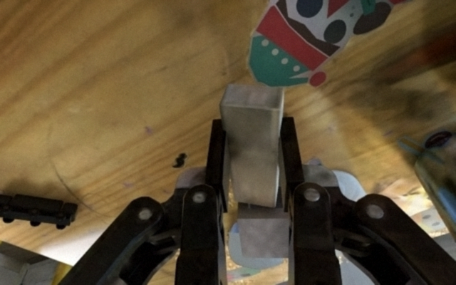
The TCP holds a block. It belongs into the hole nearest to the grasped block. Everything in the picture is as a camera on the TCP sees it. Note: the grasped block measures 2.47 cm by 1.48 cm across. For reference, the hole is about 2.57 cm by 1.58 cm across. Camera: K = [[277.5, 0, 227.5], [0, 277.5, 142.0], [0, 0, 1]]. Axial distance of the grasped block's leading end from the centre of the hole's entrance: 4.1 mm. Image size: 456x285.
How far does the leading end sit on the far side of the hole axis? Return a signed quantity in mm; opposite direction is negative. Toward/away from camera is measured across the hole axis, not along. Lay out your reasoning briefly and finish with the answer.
Leading end at (256, 194), hole at (269, 197)
Gap along the axis ≈ 4.1 mm
Pushed straight in, it lands at (256, 198)
Its miss has a component of 1.0 px to the near side
Scale that way ≈ 1.36 px/mm
Offset = 1.0 / 1.36 = 0.7 mm
=> -0.7
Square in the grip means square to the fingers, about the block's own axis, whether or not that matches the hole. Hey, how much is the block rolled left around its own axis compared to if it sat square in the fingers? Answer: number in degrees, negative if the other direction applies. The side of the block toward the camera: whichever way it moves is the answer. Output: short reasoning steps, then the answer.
Across its leading end, its midline runs from (236, 191) to (276, 197)
Square in the fingers, that would run from (236, 194) to (276, 193)
So it's rolled about 11° left
=> +11
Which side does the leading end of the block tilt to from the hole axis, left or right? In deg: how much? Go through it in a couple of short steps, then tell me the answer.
Leading end at (256, 194)
50 mm back along its center line: (253, 138)
If it were straight, that would be at (253, 132)
The difference has a component of 0.7 px right
At about 2.1 px/mm, that's 0.7 / 2.1 = 0.3 mm
Its back end leans asin(0.3 / 50) = 0° that way
=> 0 deg
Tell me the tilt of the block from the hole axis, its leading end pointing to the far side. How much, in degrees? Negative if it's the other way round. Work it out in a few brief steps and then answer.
Leading end at (256, 194)
50 mm back along its center line: (253, 138)
If it were straight, that would be at (253, 132)
The difference has a component of 5.0 px to the near side
At about 1.41 px/mm, that's 5.0 / 1.41 = 3.5 mm
Its back end leans asin(3.5 / 50) = 4° that way, so its leading end points to the far side
=> +4
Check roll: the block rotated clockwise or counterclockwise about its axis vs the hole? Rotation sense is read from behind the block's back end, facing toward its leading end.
Clockwise
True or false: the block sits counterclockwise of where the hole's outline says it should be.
False.
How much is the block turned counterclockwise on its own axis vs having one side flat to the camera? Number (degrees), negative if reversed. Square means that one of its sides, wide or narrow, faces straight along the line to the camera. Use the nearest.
-12
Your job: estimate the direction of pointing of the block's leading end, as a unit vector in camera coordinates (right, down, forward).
[0.10, 0.67, 0.74]
